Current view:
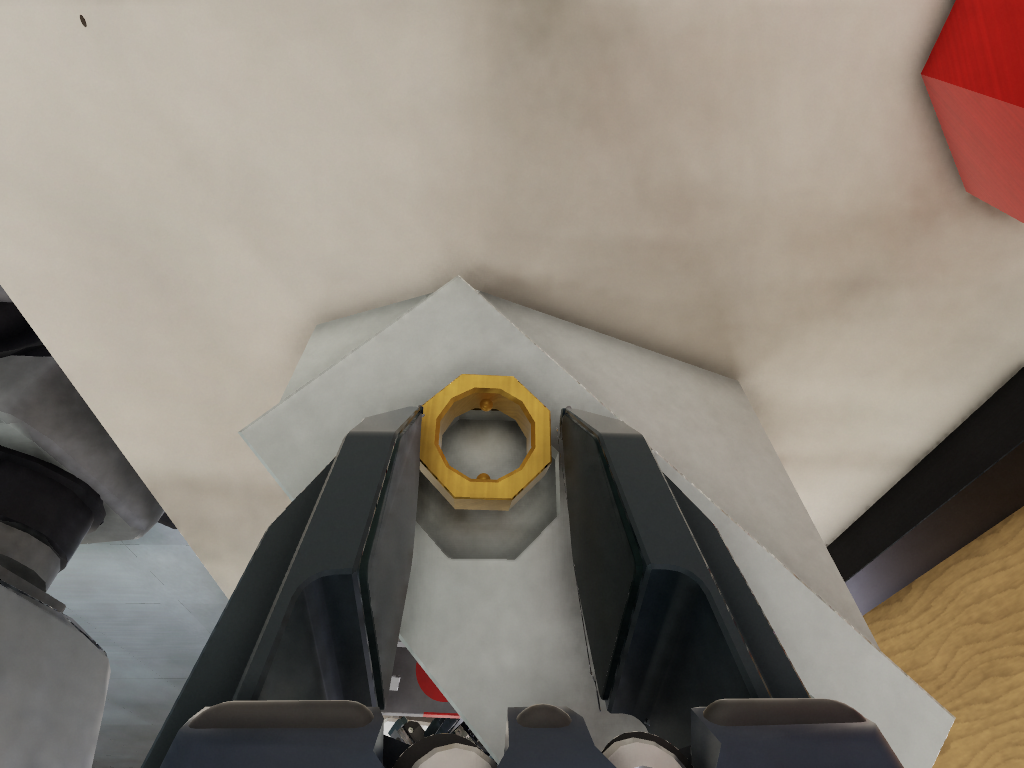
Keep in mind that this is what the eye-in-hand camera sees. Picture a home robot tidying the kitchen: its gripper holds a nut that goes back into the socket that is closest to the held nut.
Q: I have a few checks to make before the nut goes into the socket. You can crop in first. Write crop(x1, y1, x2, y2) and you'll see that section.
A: crop(280, 160, 680, 560)
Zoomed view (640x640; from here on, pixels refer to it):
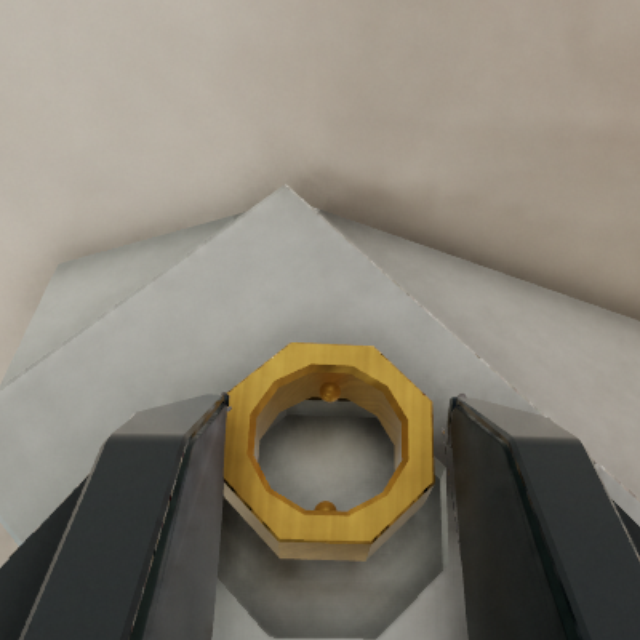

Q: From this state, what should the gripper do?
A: Shift the nut 6.5 mm to the near side. Then slide it straight in.

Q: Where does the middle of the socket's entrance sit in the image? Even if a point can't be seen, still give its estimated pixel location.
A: (327, 511)

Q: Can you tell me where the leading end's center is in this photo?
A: (326, 462)

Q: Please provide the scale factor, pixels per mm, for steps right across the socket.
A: 7.3

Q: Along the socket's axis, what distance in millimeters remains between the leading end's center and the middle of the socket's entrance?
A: Can't tell exactly from nearly end-on: probably 0 to 10 mm. A look from the side would settle it.

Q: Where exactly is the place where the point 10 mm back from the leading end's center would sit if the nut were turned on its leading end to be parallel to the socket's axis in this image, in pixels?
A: (326, 437)

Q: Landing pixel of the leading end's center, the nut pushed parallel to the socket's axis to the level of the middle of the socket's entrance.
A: (326, 465)

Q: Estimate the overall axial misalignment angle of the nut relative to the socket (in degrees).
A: 2°
